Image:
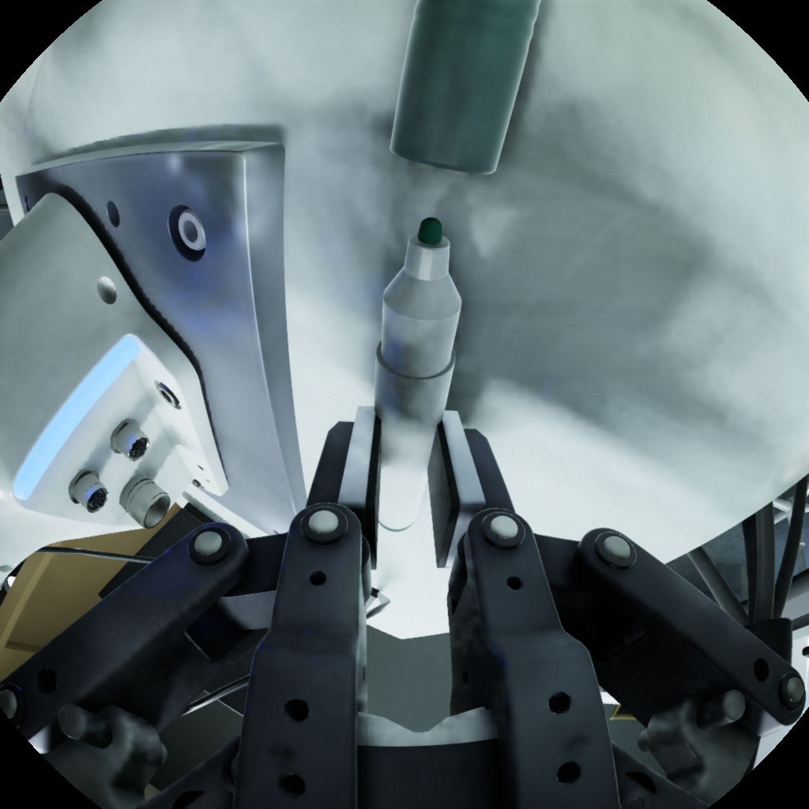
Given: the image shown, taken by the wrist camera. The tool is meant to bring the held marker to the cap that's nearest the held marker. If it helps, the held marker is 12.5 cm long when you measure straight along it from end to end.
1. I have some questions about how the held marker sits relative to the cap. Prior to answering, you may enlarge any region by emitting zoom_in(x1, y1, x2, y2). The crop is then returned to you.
zoom_in(340, 120, 610, 390)
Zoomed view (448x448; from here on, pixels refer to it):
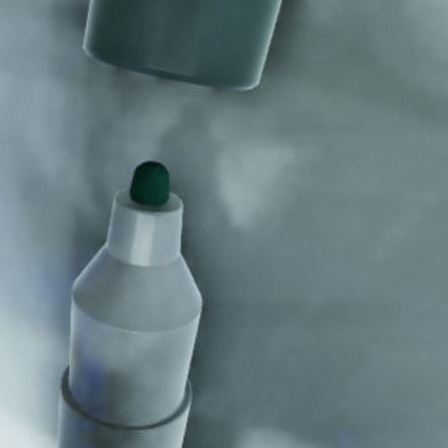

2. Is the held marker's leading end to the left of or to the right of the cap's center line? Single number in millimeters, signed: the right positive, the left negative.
0

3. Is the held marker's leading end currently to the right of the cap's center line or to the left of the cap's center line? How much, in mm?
0 mm

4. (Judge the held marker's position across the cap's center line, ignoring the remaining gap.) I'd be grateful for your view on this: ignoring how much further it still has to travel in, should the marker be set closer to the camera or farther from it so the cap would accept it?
farther

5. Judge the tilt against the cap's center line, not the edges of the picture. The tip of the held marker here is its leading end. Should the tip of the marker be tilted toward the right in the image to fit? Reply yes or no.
yes

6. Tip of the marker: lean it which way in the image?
Right
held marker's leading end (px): (153, 163)
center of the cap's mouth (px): (171, 64)
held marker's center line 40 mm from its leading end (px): (119, 435)
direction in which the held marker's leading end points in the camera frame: [0.07, -0.63, -0.77]
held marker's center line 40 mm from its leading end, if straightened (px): (96, 432)
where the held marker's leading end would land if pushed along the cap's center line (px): (173, 69)
